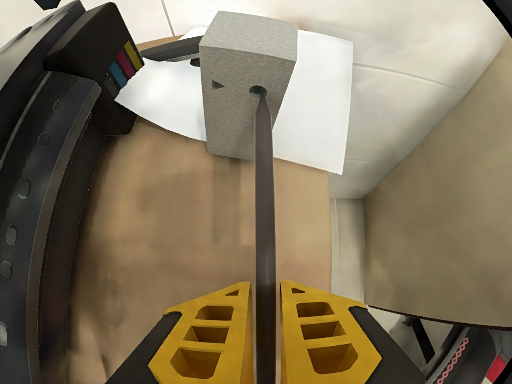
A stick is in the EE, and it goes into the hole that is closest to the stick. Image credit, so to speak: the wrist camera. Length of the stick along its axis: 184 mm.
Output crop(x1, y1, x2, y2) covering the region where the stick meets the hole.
crop(210, 70, 310, 170)
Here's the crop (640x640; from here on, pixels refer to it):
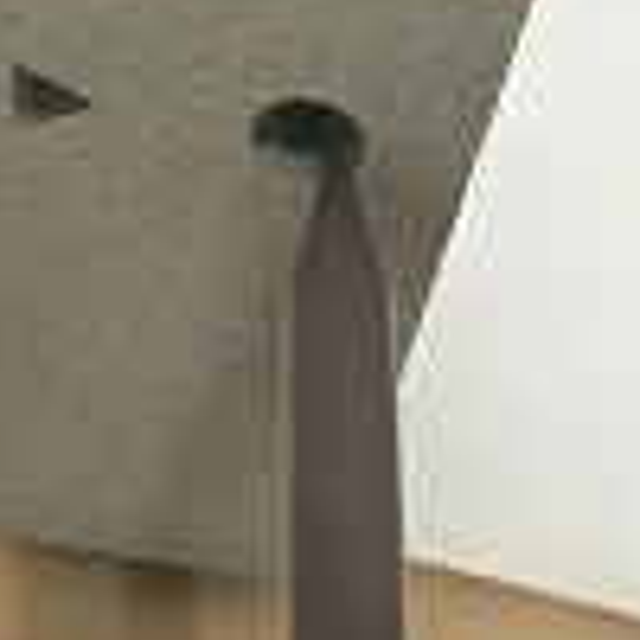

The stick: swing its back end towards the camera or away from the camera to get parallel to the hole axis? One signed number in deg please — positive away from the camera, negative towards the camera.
-3

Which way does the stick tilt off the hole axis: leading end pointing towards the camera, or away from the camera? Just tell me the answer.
towards
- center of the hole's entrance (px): (307, 141)
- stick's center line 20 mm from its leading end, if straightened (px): (304, 334)
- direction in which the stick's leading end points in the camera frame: [-0.01, -0.96, 0.29]

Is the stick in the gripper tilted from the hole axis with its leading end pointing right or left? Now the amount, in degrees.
left, 8°

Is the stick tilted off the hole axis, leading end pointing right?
no
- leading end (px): (335, 149)
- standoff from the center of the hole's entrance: 0.2 mm
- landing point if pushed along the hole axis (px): (335, 147)
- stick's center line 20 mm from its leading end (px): (340, 345)
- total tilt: 9°
